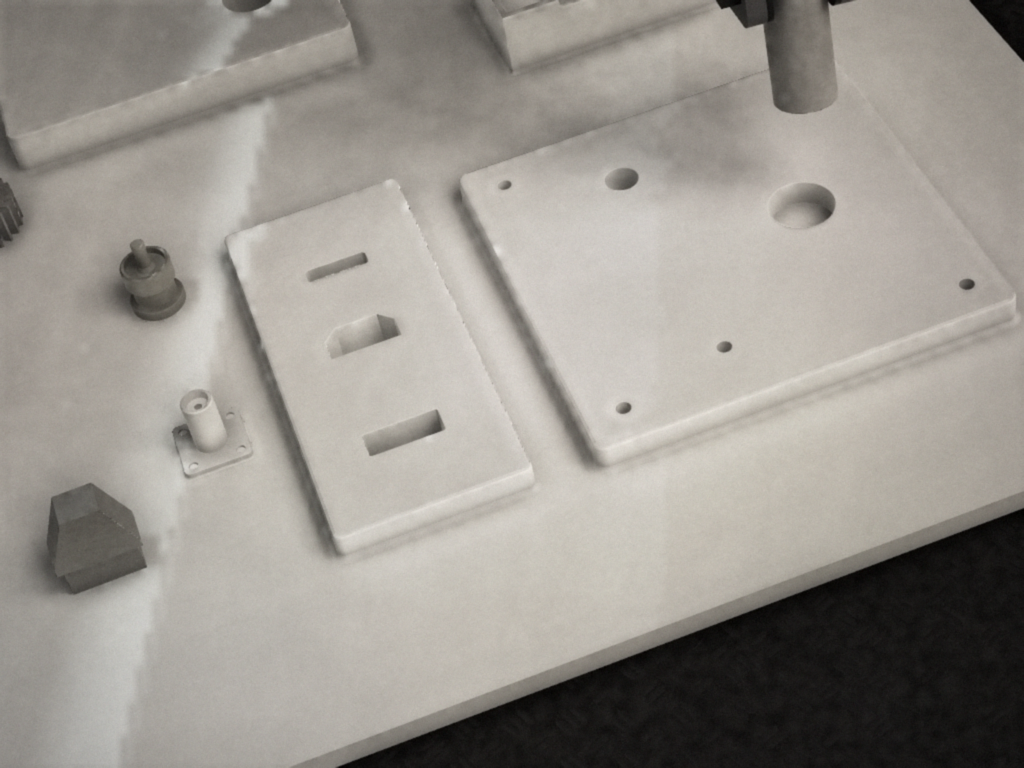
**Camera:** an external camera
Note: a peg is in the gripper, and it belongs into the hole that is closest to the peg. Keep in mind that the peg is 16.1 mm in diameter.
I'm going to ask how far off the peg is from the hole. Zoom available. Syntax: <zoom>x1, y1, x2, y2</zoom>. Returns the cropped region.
<zoom>600, 0, 950, 350</zoom>
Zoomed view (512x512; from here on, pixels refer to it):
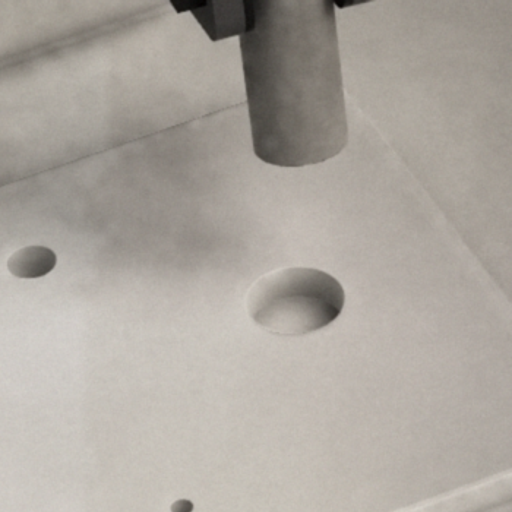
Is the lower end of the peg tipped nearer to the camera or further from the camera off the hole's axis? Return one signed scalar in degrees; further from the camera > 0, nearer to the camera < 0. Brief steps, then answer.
Lower end at (301, 145)
20 mm back along its center line: (288, 38)
If it were straight, that would be at (295, 52)
The difference has a component of 16.5 px further from the camera
At about 3.74 px/mm, that's 16.5 / 3.74 = 4.4 mm
Its tail end leans asin(4.4 / 20) = 13° that way, so its lower end points nearer to the camera
Answer: -13
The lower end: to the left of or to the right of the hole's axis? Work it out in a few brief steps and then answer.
Lower end at (301, 145), hole at (294, 299)
Gap along the axis ≈ 30.6 mm
Pushed straight in, it lands at (310, 278)
Its miss has a component of 16.9 px to the right
Scale that way ≈ 5.7 px/mm
Offset = 16.9 / 5.7 = 3.0 mm
Answer: Right
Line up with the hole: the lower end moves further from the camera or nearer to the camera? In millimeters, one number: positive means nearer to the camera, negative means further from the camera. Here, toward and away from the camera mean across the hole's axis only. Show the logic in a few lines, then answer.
Lower end at (301, 145), hole at (294, 299)
Gap along the axis ≈ 30.6 mm
Pushed straight in, it lands at (310, 278)
Its miss has a component of 19.4 px further from the camera
Scale that way ≈ 3.82 px/mm
Offset = 19.4 / 3.82 = 5.1 mm
Answer: 5.1
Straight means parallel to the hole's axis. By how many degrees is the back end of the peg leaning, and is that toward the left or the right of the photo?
3°, toward the left.
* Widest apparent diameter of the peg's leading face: 95 px
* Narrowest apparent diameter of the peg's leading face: 43 px
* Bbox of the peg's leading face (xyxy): [254, 123, 348, 168]
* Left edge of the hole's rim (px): (245, 303)
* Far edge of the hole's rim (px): (292, 266)
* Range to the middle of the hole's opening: 53.9 cm
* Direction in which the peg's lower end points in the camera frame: [0.19, 0.82, 0.55]
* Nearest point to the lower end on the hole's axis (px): (285, 166)
